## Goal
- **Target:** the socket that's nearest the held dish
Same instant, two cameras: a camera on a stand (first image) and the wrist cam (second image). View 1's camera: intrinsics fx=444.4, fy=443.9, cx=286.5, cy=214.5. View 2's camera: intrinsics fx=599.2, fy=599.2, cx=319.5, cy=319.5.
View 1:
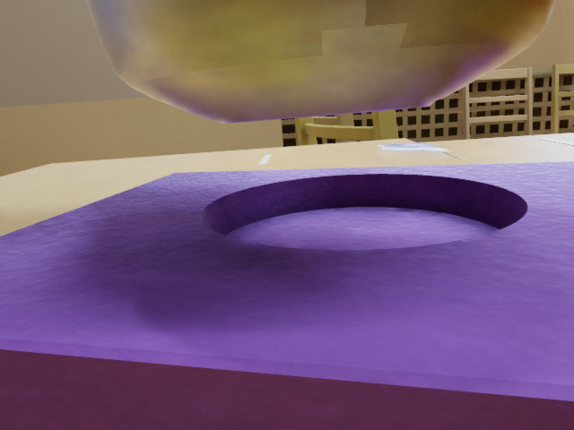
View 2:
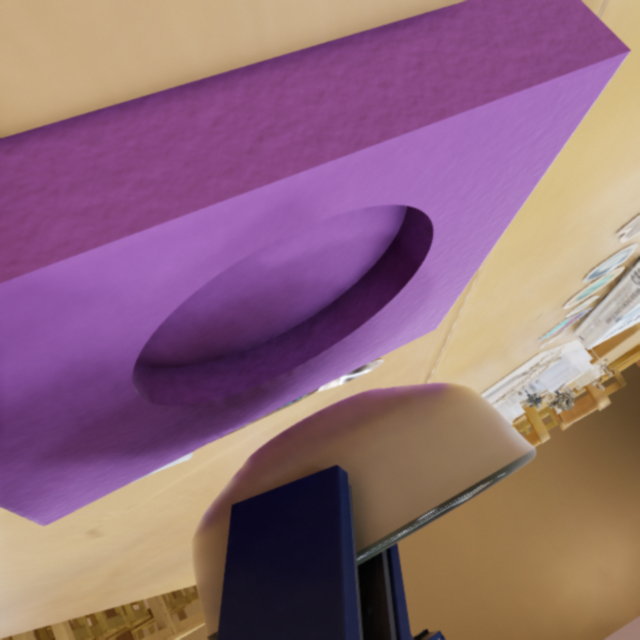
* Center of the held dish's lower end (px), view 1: [323, 114]
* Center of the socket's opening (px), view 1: [354, 200]
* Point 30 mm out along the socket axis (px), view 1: [351, 89]
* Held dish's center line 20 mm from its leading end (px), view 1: [316, 17]
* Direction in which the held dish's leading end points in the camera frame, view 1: [0.09, 0.96, 0.25]
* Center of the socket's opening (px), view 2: [292, 317]
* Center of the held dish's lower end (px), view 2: [316, 430]
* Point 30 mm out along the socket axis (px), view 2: [351, 416]
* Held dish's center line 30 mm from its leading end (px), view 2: [370, 531]
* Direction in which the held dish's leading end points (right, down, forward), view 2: [-0.47, -0.82, 0.33]
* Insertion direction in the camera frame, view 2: [-0.49, -0.81, 0.33]
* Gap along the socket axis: 25 mm
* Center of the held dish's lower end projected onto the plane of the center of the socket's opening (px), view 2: [274, 356]
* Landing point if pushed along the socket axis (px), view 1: [328, 222]
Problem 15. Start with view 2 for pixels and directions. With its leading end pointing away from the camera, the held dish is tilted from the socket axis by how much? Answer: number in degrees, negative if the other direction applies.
0
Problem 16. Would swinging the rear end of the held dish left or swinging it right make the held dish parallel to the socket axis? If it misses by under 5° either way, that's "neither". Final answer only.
neither
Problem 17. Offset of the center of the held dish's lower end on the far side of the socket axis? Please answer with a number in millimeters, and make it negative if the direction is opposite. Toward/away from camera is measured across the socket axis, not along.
21
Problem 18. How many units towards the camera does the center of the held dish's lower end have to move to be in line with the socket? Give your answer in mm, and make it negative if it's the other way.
21
